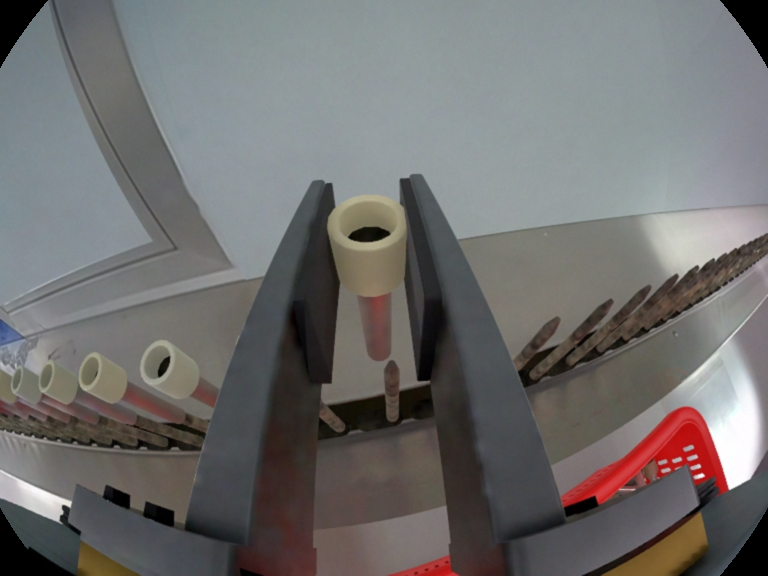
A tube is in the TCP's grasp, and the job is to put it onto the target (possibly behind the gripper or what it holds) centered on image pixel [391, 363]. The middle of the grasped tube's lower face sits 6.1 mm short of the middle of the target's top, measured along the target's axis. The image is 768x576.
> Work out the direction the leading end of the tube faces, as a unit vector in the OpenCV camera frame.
[0.02, 0.56, 0.83]
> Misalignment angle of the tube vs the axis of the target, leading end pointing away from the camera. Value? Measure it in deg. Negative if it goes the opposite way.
1
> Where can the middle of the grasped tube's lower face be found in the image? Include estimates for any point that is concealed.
[379, 349]
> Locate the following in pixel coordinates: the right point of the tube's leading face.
[391, 349]
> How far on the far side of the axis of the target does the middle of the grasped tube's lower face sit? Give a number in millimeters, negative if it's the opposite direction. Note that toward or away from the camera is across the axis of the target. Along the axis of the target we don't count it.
5.5
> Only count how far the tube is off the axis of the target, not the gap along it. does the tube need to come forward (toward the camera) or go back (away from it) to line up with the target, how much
forward, 5.5 mm
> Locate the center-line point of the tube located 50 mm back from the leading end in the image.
[374, 295]
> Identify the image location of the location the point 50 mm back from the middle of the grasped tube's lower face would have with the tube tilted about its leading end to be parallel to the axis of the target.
[373, 294]
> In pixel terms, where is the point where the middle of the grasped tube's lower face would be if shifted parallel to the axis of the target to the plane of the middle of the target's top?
[379, 354]
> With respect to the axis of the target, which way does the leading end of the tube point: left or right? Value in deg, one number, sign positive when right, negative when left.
0
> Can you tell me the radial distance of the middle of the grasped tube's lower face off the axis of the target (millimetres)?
7.9 mm
